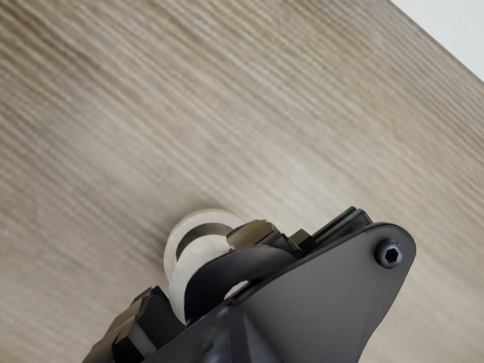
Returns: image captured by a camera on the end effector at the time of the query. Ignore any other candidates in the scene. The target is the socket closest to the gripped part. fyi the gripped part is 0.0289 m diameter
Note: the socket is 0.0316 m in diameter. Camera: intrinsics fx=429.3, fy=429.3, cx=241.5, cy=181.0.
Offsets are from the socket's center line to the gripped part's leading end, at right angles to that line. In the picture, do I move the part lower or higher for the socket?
Move it higher in the picture.
